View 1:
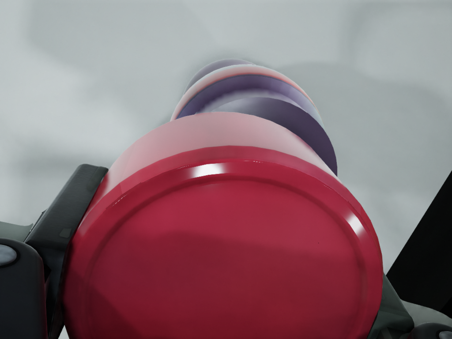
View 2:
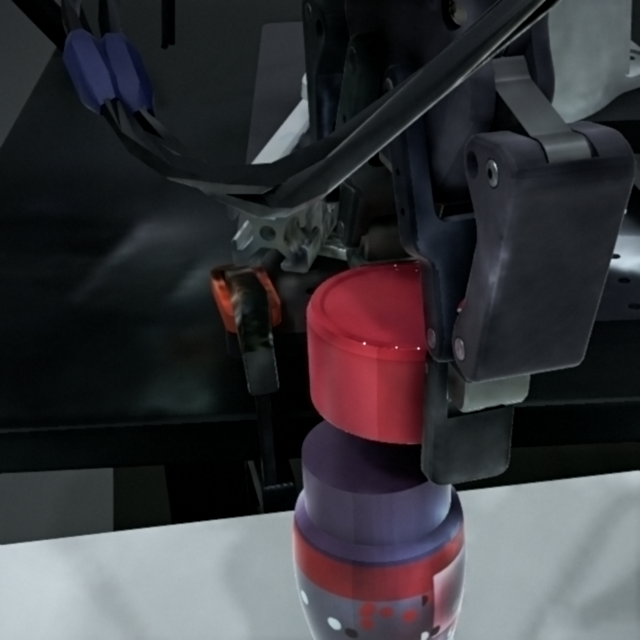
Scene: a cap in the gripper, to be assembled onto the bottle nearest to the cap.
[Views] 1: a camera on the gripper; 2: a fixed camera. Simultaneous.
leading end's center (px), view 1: (216, 230)
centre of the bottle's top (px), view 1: (255, 179)
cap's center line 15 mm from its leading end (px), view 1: (220, 267)
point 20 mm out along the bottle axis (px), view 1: (264, 207)
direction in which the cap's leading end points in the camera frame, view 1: [-0.07, -0.33, 0.94]
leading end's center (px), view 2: (406, 392)
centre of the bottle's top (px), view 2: (375, 448)
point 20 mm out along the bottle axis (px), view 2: (373, 389)
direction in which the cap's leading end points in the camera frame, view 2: [0.03, 0.88, 0.47]
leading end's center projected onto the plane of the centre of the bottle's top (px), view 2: (407, 461)
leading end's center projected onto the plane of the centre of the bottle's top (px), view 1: (215, 193)

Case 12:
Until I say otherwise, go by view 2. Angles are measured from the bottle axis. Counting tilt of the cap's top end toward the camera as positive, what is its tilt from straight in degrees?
-3°

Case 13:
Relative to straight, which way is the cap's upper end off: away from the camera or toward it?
Its upper end is off away from the camera.

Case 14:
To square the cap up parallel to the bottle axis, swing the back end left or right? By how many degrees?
left, 1°

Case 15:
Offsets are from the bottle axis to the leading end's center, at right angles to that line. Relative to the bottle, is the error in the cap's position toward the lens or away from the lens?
Toward the lens

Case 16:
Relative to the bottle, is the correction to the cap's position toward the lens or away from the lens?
Away from the lens

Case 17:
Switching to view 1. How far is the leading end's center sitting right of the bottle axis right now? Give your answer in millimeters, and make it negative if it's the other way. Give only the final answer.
-11

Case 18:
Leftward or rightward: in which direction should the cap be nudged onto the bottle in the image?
Rightward
